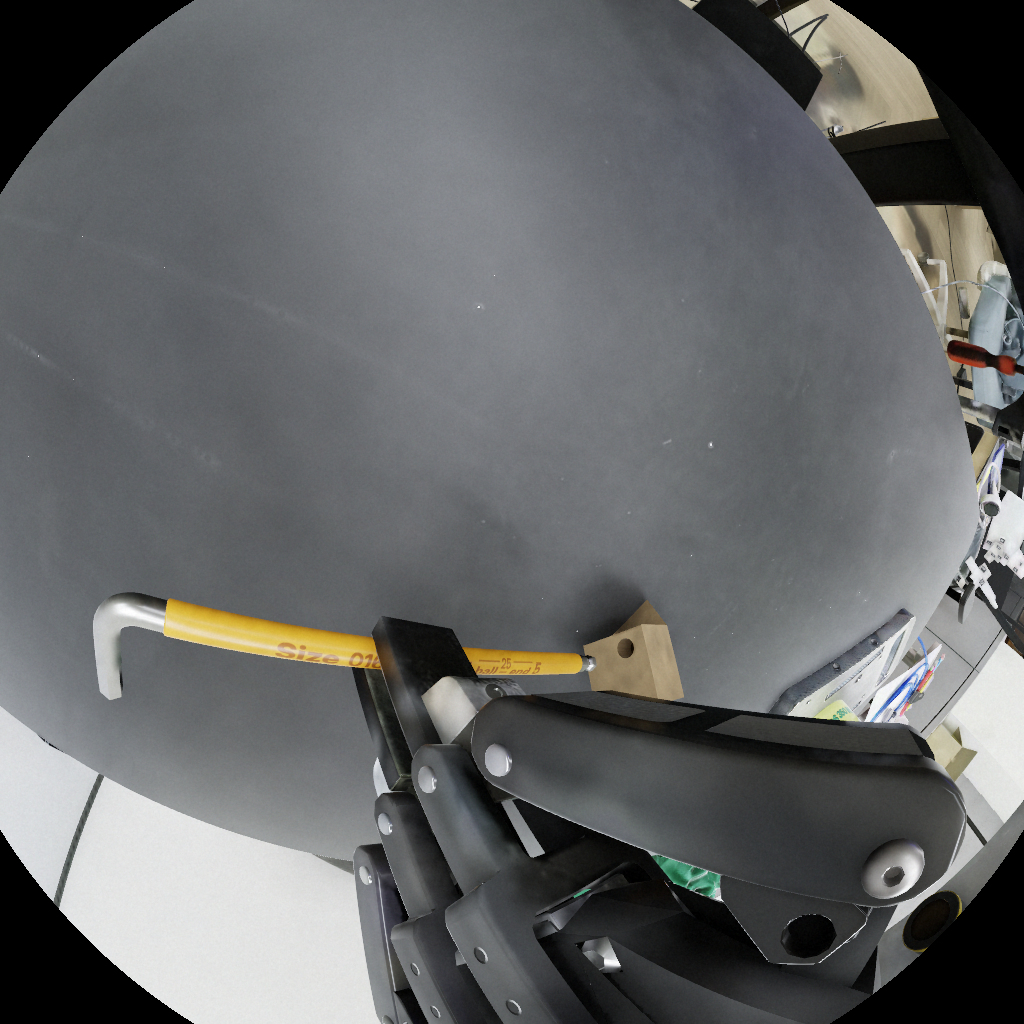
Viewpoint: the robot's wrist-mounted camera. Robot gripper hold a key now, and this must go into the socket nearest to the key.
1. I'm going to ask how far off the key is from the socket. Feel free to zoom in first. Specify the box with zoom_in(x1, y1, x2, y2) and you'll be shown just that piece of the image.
zoom_in(540, 570, 700, 730)
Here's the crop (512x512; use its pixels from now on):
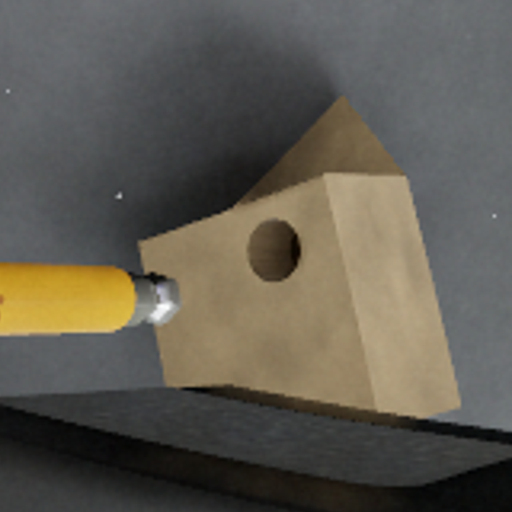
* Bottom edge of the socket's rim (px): [274, 282]

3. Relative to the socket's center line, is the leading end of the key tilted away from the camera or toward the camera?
Away

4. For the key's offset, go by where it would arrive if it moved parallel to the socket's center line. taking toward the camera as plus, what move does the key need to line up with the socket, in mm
-4.7 mm

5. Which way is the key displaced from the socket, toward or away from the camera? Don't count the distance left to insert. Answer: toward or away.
toward
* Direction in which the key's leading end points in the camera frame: [0.70, 0.27, 0.66]
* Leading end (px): [165, 298]
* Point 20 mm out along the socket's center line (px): [188, 253]
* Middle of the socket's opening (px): [273, 250]

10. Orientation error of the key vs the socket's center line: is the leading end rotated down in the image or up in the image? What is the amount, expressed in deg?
2° down

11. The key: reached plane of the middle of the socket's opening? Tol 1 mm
No
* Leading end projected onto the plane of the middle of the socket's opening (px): [302, 287]
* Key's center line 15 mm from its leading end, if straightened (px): [83, 302]
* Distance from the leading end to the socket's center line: 7.4 mm
